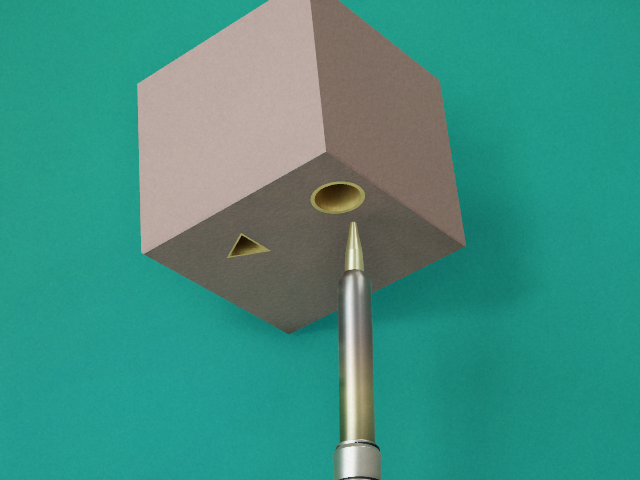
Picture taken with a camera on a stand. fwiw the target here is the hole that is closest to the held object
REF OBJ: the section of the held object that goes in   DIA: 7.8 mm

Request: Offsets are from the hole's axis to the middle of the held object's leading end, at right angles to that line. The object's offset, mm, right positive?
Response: 3 mm

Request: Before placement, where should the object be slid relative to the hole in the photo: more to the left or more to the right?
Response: It should be slid more to the left.

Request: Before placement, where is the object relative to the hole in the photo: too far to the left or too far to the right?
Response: It's too far to the right.

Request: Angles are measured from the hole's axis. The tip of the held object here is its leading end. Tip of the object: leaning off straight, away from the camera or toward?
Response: Toward

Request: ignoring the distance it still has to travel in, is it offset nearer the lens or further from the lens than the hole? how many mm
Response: further from the lens, 5 mm

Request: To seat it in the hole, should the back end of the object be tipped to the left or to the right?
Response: right
